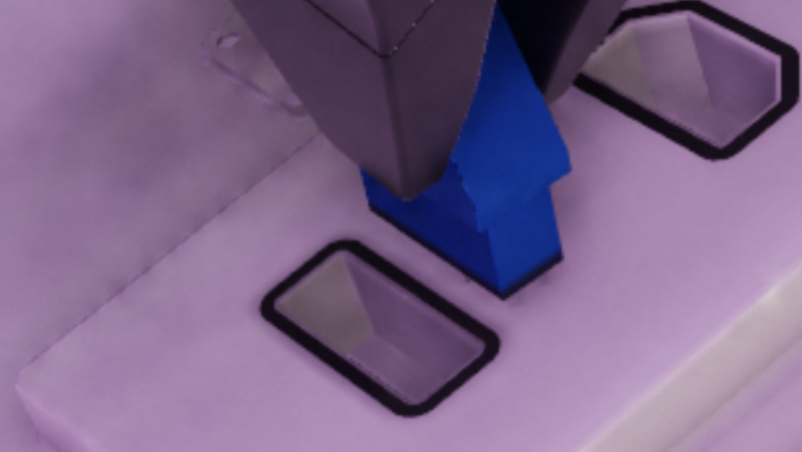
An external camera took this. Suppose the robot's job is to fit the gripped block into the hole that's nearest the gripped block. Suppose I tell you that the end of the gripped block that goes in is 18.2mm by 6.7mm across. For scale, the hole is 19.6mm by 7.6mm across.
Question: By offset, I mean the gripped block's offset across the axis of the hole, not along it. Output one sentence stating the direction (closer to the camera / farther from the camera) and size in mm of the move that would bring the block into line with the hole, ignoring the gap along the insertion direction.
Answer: Move it 3.4 mm closer to the camera.
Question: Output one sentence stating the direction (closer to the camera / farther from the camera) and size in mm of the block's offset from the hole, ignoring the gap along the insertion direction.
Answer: The block is 3.4 mm farther from the camera.
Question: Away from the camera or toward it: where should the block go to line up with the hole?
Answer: Toward it
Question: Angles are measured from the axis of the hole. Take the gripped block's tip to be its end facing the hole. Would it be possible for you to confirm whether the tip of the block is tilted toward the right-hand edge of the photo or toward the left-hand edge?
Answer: It is tilted toward the left-hand edge.
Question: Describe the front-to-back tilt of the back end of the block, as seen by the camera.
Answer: Leaning away from the camera
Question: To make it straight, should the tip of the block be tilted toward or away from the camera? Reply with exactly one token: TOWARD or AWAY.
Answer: AWAY
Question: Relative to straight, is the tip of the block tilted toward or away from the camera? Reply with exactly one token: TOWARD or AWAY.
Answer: TOWARD
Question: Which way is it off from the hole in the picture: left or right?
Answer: Right
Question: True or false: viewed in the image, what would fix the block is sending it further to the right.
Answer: False
